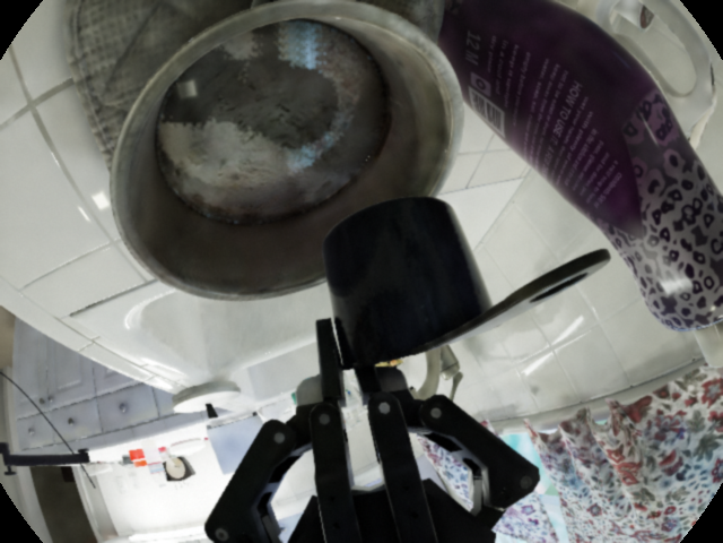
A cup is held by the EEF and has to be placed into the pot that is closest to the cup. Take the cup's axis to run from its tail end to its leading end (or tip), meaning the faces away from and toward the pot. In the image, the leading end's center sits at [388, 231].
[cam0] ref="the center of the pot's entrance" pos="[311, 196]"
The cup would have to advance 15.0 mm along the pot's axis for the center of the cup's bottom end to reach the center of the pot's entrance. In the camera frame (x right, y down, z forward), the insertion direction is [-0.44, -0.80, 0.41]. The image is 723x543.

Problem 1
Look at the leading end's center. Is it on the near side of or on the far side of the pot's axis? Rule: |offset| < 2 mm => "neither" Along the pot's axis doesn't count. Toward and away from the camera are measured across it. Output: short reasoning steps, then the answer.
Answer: Leading end at [388, 231], pot at [311, 196]
Gap along the axis ≈ 15.0 mm
Pushed straight in, it lands at [374, 210]
Its miss has a component of 44.1 px to the far side
Scale that way ≈ 1.25 px/mm
Offset = 44.1 / 1.25 = 35.3 mm
Answer: far side

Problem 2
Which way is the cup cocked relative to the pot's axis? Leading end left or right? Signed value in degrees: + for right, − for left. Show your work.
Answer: Leading end at [388, 231]
50 mm back along its center line: [416, 326]
If it were straight, that would be at [440, 314]
The difference has a component of 26.4 px left
At about 2.18 px/mm, that's 26.4 / 2.18 = 12.1 mm
Its tail end leans asin(12.1 / 50) = 14° that way, so its leading end points right
Answer: 14

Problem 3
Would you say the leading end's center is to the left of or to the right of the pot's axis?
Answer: right

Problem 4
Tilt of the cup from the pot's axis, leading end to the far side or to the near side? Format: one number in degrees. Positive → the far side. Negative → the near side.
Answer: -6

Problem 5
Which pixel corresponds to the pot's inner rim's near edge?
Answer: [198, 51]

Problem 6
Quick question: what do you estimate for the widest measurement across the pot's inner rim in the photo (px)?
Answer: 349 px

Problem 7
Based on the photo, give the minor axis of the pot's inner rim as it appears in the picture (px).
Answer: 261 px

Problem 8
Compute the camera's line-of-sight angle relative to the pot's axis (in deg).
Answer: 48°
